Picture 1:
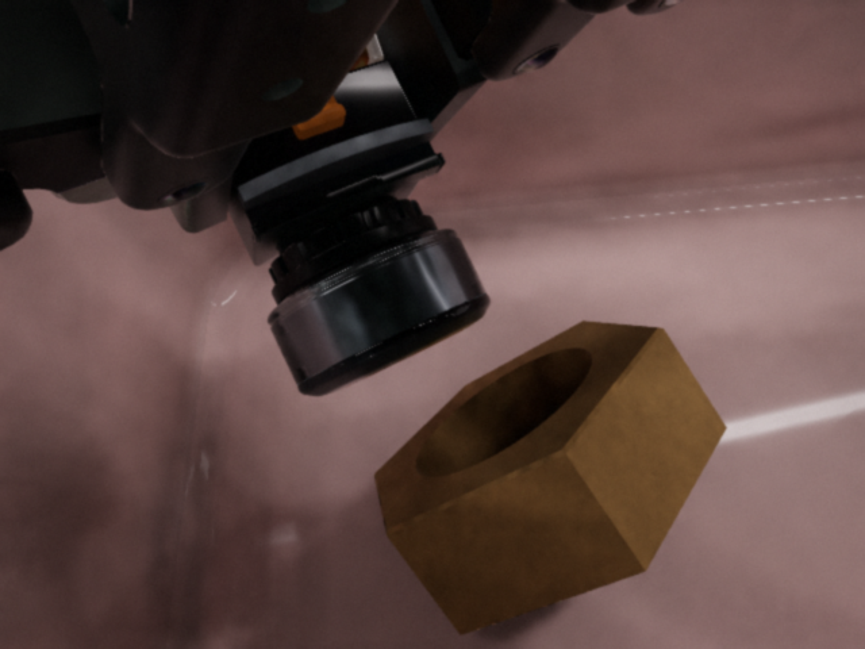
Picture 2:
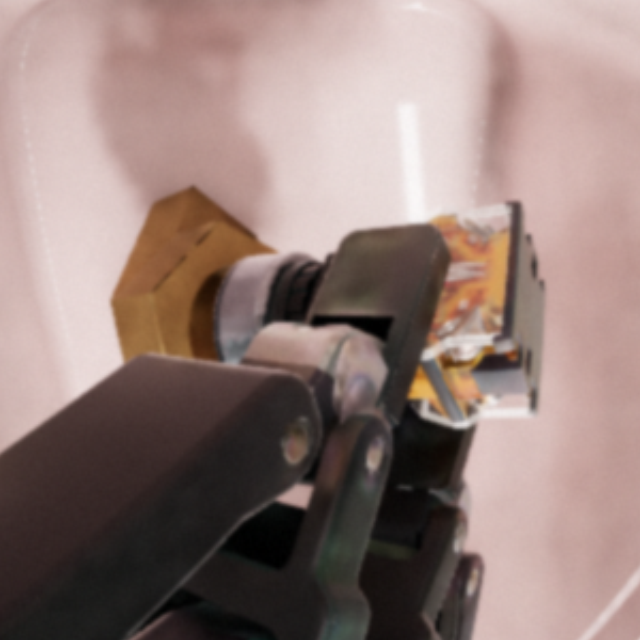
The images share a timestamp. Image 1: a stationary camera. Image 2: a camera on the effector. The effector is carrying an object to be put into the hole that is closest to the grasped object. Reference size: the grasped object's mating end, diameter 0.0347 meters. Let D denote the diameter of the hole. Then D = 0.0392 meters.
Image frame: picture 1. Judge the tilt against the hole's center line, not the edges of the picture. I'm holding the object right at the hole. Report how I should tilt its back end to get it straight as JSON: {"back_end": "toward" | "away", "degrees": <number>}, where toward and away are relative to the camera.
{"back_end": "toward", "degrees": 7.8}

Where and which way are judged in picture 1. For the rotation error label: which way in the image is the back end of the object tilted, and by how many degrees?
Right, 9.0°

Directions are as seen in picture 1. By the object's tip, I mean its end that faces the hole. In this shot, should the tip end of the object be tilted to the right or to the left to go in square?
It should be tilted to the right.

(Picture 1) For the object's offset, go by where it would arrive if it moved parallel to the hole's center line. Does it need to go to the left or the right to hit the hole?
right

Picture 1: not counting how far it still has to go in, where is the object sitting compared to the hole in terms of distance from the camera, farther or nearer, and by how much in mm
nearer, 11.7 mm

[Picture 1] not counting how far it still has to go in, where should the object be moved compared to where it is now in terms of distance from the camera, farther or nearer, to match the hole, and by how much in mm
farther, 11.7 mm

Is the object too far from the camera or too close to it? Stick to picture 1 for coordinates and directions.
Too close to the camera, by 11.7 mm.
